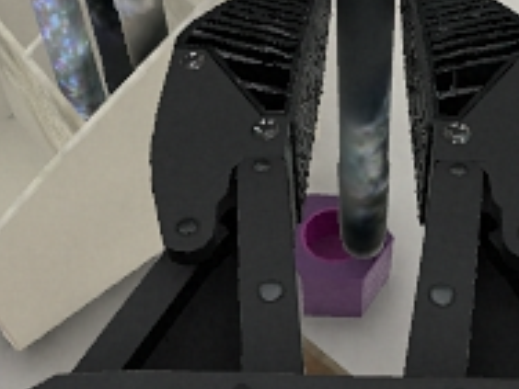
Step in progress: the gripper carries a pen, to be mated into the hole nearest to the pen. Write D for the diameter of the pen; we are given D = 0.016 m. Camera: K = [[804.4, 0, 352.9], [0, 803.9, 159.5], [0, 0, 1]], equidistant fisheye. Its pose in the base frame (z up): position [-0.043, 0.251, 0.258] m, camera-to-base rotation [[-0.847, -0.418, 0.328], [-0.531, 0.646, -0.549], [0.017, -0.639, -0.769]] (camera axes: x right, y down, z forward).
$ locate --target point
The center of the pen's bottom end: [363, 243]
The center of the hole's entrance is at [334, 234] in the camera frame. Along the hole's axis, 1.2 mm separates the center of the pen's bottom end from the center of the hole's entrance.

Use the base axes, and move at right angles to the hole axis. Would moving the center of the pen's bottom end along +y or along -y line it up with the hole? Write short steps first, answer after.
Move right ≈ -10.0 mm, along [-0.86, -0.52, 0.00]
Move farther from the camera ≈ 4.0 mm, along [0.52, -0.86, 0.00]
y: -10.0 × -0.52 + 4.0 × -0.86 = 1.8 mm
Final answer: +y
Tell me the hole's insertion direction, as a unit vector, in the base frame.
[0.00, 0.00, -1.00]
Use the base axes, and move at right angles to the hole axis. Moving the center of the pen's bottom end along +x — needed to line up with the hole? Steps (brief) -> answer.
Move right ≈ -10.0 mm, along [-0.86, -0.52, 0.00]
Move farther from the camera ≈ 4.0 mm, along [0.52, -0.86, 0.00]
x: -10.0 × -0.86 + 4.0 × 0.52 = 10.7 mm
Final answer: Yes
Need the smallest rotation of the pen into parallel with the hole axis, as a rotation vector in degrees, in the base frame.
[1, -1, 0]
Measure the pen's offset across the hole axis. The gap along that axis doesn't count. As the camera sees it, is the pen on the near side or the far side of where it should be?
the near side
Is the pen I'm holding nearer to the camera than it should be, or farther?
It's nearer than it should be.
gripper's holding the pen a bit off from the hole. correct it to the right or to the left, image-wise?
to the left
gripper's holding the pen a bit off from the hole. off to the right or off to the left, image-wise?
to the right
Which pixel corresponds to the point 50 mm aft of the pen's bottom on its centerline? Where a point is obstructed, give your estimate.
[364, 148]
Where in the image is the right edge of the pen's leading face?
[384, 243]
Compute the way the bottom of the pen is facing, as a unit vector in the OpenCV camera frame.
[0.00, 0.64, 0.77]
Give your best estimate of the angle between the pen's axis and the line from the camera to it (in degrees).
34 degrees
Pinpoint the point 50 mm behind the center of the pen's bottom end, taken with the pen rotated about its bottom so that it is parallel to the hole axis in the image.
[367, 148]
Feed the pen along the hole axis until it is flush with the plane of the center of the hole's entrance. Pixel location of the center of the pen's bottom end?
[363, 245]
